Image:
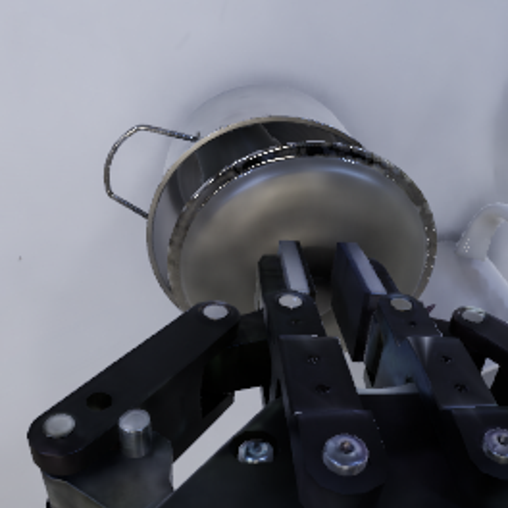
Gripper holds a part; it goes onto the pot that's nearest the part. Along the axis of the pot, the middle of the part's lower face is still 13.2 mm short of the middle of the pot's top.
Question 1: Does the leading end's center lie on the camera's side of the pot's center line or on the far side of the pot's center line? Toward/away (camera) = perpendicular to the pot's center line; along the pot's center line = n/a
far side
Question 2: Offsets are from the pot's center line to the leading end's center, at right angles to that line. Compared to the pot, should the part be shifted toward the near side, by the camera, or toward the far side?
Toward the near side, 5.3 mm.
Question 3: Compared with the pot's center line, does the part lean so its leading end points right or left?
right
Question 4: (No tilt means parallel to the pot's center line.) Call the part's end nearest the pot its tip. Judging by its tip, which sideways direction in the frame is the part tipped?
Right
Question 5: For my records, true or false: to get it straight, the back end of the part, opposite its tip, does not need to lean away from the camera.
True
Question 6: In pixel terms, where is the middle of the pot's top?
[275, 242]
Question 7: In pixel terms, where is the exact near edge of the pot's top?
[241, 119]
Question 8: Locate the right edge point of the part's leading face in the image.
[436, 238]
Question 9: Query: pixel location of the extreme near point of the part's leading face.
[274, 145]
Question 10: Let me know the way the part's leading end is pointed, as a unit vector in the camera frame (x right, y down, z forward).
[0.03, -0.64, 0.76]
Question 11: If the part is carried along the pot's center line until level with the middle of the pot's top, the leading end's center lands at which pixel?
[300, 249]
